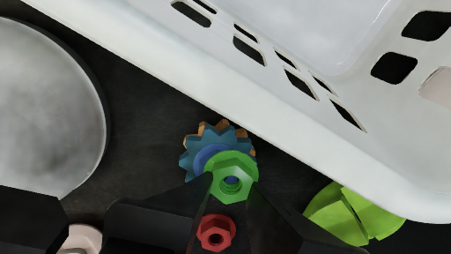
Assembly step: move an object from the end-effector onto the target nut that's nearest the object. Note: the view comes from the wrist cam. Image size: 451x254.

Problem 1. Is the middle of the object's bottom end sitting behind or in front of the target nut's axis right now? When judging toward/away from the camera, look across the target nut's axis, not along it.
In front

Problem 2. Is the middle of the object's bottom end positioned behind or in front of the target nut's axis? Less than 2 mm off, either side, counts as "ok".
In front

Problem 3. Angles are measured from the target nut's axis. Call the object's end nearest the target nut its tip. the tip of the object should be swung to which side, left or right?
left

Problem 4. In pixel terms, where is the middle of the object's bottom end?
(230, 174)

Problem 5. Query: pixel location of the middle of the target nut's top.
(218, 174)

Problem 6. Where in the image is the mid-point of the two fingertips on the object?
(232, 181)

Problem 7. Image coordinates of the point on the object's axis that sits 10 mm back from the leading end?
(230, 183)

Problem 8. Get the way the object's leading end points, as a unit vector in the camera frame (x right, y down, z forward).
[0.02, -0.37, 0.93]

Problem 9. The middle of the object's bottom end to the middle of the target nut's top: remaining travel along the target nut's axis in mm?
6.3 mm

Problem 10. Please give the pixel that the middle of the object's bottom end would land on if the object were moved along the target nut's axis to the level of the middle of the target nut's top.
(230, 169)

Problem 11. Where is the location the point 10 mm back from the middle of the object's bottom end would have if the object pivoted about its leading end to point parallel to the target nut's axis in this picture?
(231, 183)

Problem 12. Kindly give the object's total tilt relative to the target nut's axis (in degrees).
3°
